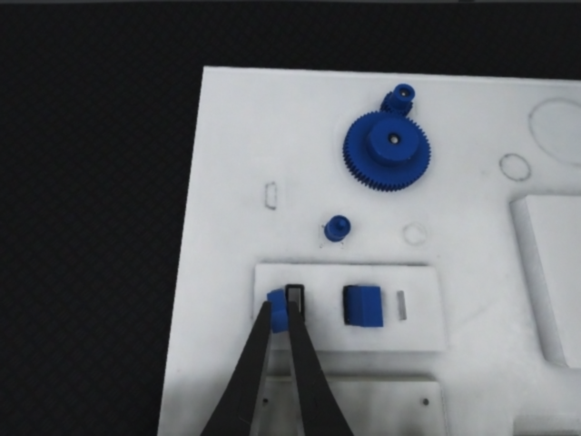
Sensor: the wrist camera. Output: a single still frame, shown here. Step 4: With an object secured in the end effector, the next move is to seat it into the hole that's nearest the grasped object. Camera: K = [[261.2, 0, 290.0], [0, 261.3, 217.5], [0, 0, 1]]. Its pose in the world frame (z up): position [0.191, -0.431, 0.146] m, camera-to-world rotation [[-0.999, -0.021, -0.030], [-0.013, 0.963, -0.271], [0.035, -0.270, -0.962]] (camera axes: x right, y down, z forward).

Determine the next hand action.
Tilt the object's rear end 14° up in the image, pivoting on its leading end. Turn it 15° clockwise, as seen from its rear end. Move the object 8.6 mm right. Then guide it straight in.
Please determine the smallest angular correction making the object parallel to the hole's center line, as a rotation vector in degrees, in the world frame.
[14, 0, 0]
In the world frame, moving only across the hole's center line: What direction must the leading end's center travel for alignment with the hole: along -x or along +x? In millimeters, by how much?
-x, 8.6 mm
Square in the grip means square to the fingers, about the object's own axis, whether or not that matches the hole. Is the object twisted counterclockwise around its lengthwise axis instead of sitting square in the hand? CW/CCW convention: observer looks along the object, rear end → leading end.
yes
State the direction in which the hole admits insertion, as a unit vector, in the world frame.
[0.00, 0.00, -1.00]
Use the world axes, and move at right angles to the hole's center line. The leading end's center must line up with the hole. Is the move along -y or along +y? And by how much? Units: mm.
+y, 0.2 mm
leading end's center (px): (280, 304)
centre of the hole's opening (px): (294, 304)
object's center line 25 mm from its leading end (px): (279, 320)
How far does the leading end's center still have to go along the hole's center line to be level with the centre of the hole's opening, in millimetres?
Unclear when looking along the axis: probably 0 to 13 mm. A side view would settle it.
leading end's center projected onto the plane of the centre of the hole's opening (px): (280, 304)
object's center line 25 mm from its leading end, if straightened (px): (280, 307)
